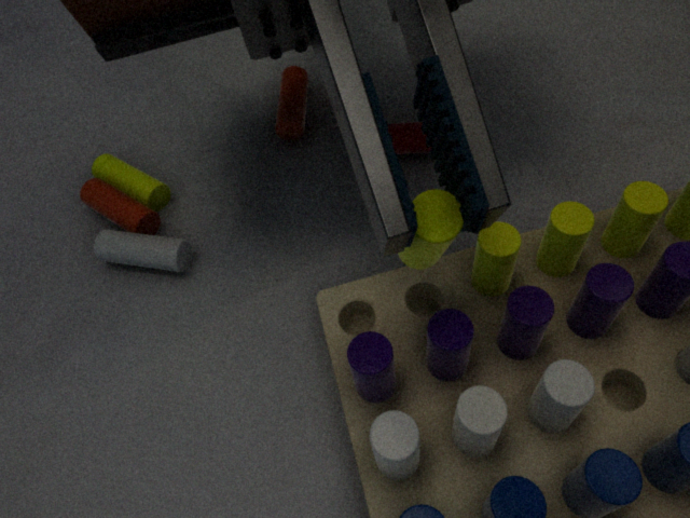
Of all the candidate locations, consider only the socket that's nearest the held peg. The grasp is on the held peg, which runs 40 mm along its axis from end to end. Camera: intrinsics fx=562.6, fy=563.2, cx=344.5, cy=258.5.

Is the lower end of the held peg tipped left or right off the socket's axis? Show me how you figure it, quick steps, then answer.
Lower end at [419, 247]
30 mm back along its center line: [431, 225]
If it were straight, that would be at [419, 190]
The difference has a component of 12.3 px right
At about 3.66 px/mm, that's 12.3 / 3.66 = 3.4 mm
Its rear end leans asin(3.4 / 30) = 7° that way, so its lower end points left
Final answer: left
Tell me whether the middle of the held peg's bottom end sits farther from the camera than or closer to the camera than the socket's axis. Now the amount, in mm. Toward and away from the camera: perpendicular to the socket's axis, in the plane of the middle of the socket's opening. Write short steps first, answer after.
Lower end at [419, 247], socket at [423, 298]
Gap along the axis ≈ 36.6 mm
Pushed straight in, it lands at [419, 299]
Its miss has a component of 1.4 px closer to the camera
Scale that way ≈ 2.35 px/mm
Offset = 1.4 / 2.35 = 0.6 mm
Final answer: 0.6 mm closer
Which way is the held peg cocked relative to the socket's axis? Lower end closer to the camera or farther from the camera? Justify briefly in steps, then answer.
Lower end at [419, 247]
30 mm back along its center line: [431, 225]
If it were straight, that would be at [419, 190]
The difference has a component of 30.7 px closer to the camera
At about 2.93 px/mm, that's 30.7 / 2.93 = 10.5 mm
Its rear end leans asin(10.5 / 30) = 20° that way, so its lower end points farther from the camera
Final answer: farther
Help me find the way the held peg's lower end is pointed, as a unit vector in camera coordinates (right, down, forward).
[0.02, 0.18, 0.98]
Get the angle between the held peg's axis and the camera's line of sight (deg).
13
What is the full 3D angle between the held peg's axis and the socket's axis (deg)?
22
